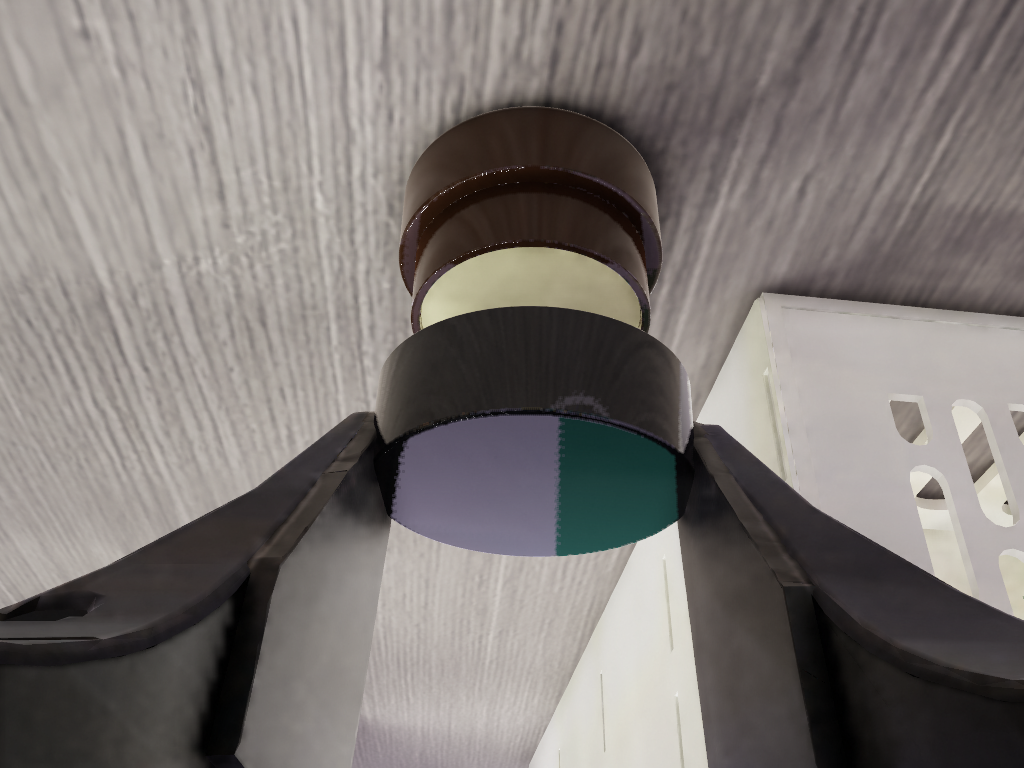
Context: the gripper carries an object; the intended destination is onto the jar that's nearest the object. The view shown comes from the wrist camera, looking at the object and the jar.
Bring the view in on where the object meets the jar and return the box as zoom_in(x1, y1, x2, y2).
zoom_in(240, 70, 850, 680)
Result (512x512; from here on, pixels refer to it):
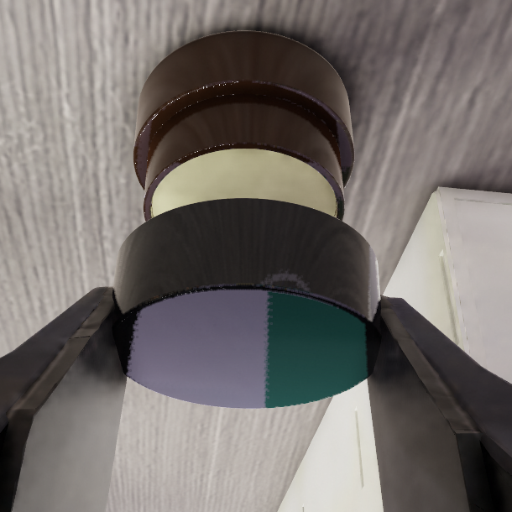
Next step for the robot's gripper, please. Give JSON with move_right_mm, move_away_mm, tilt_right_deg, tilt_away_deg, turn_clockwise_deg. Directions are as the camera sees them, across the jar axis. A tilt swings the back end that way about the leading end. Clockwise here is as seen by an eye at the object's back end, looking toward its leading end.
{"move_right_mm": -0.4, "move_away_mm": 10.3, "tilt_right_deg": 1, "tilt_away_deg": -5, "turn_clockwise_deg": 0}
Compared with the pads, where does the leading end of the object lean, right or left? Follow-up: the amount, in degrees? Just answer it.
0°
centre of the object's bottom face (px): (246, 274)
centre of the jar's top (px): (243, 214)
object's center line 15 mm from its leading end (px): (244, 352)
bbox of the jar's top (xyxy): [142, 143, 345, 274]
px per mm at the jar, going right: 5.0
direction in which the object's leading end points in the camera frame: [0.03, -0.85, 0.53]
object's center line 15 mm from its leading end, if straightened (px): (247, 349)
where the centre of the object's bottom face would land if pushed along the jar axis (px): (245, 179)
